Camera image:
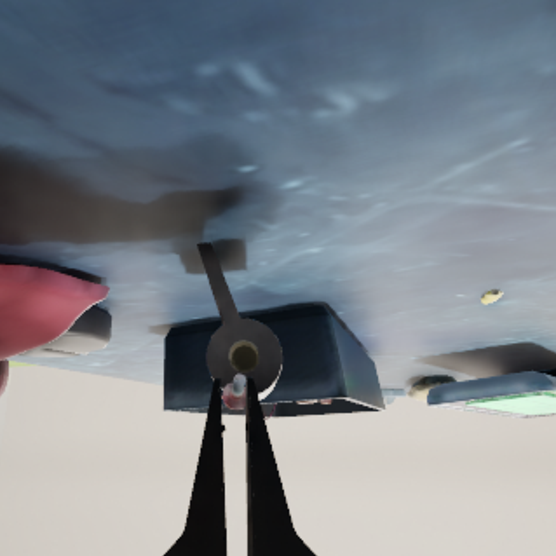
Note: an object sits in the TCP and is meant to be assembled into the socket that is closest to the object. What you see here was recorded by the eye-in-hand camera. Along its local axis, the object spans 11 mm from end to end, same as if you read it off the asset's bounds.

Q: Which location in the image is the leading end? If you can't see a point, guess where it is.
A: [235, 398]

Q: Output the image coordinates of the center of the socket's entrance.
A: [244, 356]

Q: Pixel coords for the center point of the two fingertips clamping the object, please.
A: [236, 370]

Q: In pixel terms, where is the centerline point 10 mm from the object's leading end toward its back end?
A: [239, 380]

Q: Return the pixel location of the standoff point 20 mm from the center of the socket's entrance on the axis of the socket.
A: [241, 344]

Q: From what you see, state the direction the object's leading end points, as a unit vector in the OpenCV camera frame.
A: [-0.04, 0.64, 0.77]

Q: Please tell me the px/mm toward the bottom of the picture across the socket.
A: 4.5

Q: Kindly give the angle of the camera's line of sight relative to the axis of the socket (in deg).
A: 7°

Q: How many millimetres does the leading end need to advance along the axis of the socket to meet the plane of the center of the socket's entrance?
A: Hard to tell from nearly end-on: probably 0 to 15 mm. A side view would settle it.

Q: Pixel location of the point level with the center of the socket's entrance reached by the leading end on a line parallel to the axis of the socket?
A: [235, 399]

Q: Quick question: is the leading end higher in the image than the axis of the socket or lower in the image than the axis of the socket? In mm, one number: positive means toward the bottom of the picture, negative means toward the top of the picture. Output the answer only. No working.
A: 9.3

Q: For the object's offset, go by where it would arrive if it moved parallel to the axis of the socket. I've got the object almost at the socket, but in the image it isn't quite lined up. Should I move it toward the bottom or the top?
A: top

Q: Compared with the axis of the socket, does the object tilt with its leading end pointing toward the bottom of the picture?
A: Yes

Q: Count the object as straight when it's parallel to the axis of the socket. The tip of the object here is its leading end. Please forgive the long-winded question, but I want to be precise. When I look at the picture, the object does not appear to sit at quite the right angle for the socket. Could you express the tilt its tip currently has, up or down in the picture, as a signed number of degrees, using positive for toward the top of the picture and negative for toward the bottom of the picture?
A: -18°

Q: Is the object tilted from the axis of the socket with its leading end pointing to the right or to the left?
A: Left

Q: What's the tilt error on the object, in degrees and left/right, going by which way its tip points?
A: 8° left
